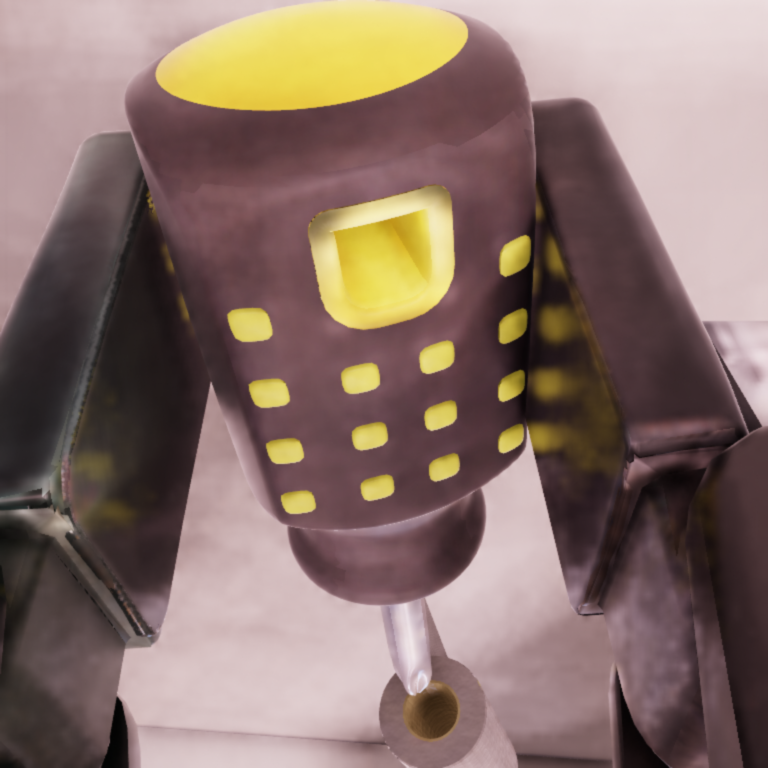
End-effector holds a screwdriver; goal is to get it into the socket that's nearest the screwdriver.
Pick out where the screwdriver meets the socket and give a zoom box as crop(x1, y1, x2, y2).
crop(310, 570, 490, 750)
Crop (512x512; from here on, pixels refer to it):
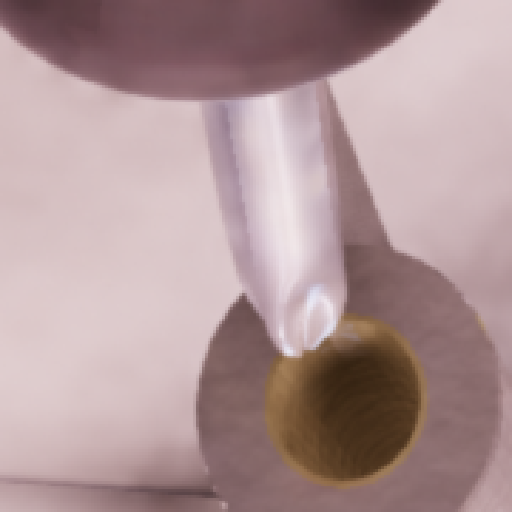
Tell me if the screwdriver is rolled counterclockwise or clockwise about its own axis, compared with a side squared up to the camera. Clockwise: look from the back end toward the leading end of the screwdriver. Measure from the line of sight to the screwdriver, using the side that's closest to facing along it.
counterclockwise
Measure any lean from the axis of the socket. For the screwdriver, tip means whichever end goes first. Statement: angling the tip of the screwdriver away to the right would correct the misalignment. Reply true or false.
true
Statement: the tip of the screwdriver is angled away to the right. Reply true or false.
false
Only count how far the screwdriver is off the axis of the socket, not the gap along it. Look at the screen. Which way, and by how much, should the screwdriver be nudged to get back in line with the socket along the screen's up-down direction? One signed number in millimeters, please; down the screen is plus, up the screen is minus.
+1.4 mm
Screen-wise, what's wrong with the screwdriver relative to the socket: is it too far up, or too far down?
It's too far up on the screen.
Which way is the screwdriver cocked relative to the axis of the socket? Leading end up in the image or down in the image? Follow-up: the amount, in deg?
9° down
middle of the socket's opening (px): (344, 398)
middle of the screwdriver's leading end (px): (301, 343)
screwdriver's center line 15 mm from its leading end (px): (279, 204)
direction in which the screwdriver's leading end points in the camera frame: [0.10, 0.74, 0.66]
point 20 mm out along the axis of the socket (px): (260, 286)
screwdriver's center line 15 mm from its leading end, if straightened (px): (233, 254)
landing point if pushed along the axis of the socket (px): (324, 375)
